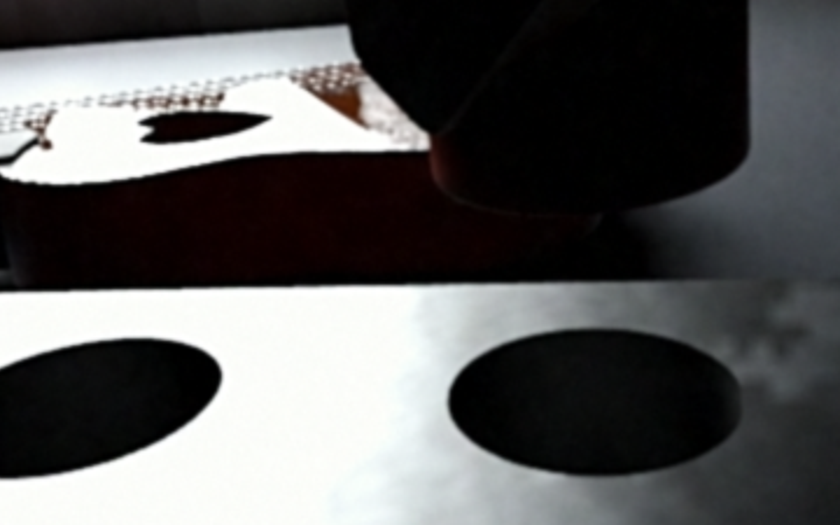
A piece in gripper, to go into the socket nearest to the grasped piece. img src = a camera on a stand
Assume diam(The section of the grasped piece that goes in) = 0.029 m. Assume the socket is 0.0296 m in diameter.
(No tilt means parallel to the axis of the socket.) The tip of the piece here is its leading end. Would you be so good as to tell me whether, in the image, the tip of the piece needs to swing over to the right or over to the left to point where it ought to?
It needs to swing 4° over to the left.
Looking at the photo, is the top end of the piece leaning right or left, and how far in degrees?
Left, 4°
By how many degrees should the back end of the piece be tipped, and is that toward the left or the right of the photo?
4°, toward the right.
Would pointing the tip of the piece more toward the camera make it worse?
No
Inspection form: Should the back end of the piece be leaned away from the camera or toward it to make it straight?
The back end should be leaned 2° away from the camera.
